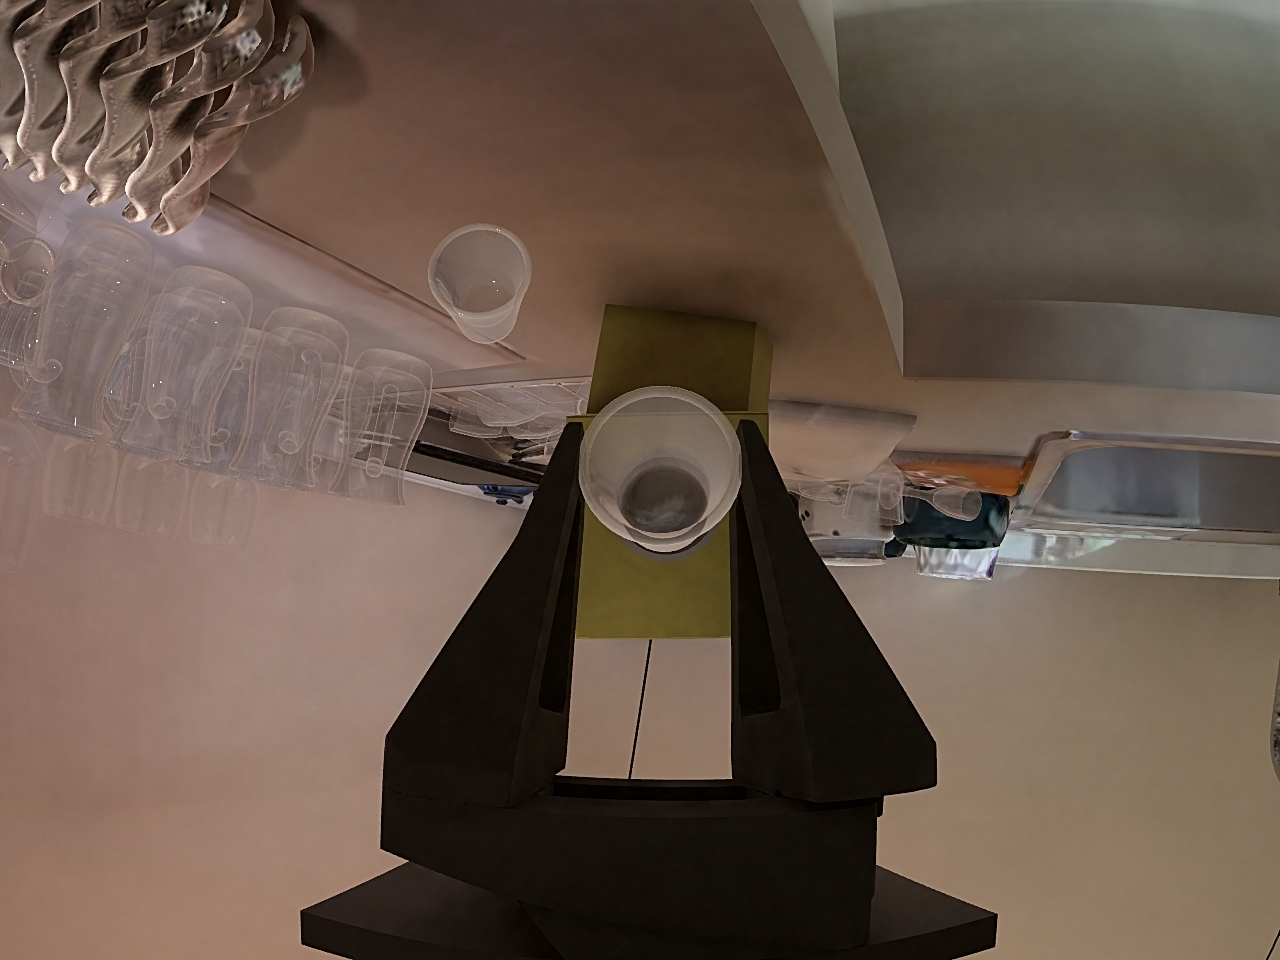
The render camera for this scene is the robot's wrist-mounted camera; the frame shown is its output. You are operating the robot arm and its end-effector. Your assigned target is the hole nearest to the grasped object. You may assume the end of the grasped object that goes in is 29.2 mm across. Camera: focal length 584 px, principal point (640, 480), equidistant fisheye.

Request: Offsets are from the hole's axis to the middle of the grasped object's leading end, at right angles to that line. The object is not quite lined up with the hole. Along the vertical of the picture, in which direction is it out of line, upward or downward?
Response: Upward

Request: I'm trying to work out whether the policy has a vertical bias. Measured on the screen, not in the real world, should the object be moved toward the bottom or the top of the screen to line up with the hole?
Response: Bottom

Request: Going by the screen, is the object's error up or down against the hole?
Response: The error is up on the screen.

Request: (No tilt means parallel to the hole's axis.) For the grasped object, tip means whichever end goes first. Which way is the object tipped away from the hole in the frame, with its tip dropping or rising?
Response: dropping
